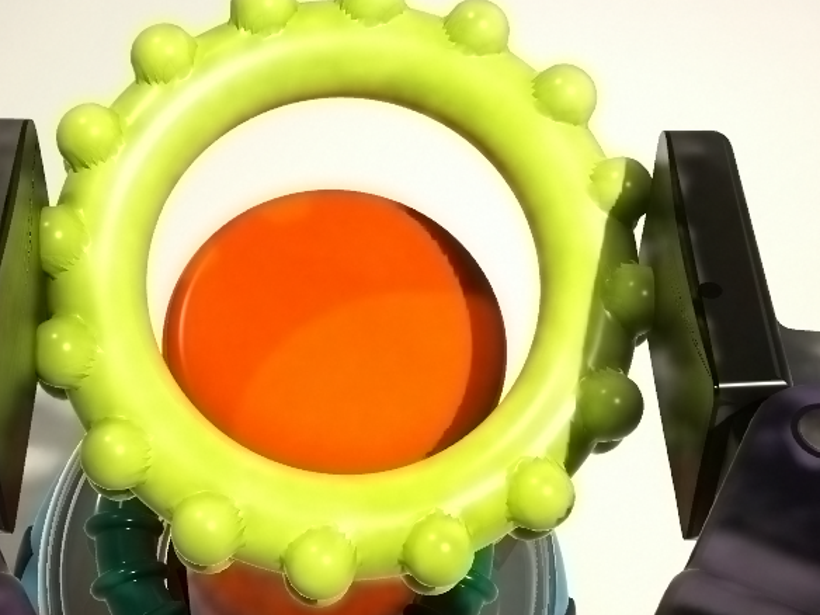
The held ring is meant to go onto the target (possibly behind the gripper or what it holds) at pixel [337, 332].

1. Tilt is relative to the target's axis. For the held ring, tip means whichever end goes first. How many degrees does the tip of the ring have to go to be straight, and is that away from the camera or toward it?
11.7°, toward the camera
